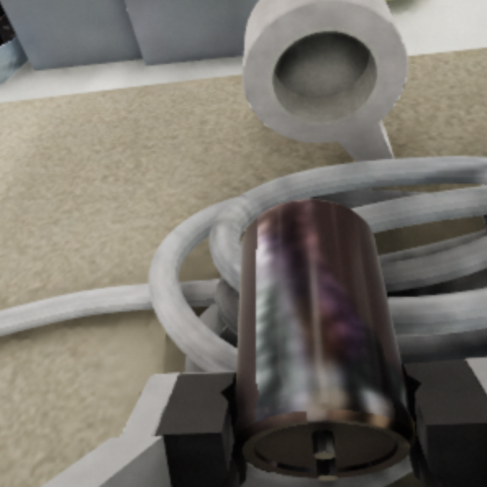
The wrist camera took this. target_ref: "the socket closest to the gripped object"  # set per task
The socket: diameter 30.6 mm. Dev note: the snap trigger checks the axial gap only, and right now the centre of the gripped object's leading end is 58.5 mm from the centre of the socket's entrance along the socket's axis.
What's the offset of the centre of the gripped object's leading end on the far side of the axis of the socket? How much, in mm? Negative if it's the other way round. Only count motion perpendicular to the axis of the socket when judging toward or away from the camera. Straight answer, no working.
+2.5
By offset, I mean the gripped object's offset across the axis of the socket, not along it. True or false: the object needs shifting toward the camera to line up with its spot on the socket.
True
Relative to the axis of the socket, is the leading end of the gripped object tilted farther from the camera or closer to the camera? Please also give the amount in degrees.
1° closer
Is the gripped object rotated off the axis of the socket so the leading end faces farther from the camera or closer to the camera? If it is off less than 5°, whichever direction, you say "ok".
ok
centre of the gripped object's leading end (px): (306, 239)
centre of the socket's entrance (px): (324, 79)
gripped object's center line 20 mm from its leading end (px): (313, 326)
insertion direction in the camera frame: [0.03, -0.65, 0.76]
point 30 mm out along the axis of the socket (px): (335, 142)
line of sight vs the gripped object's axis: 51°
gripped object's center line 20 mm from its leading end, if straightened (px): (313, 324)
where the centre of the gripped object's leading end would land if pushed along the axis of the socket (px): (294, 91)
